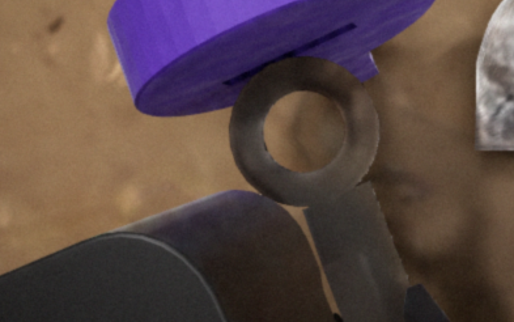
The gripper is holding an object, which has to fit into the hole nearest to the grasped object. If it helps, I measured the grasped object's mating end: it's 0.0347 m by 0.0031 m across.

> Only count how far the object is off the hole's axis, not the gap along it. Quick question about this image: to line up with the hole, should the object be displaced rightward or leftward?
It should be displaced rightward.
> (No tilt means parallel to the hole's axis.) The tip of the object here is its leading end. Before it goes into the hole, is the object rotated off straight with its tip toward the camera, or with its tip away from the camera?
It's rotated with its tip toward the camera.
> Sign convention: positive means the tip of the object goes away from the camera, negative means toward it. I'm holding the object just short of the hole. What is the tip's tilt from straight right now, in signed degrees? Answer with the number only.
-2
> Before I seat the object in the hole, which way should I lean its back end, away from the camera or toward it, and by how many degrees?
Toward the camera, by 2 degrees.
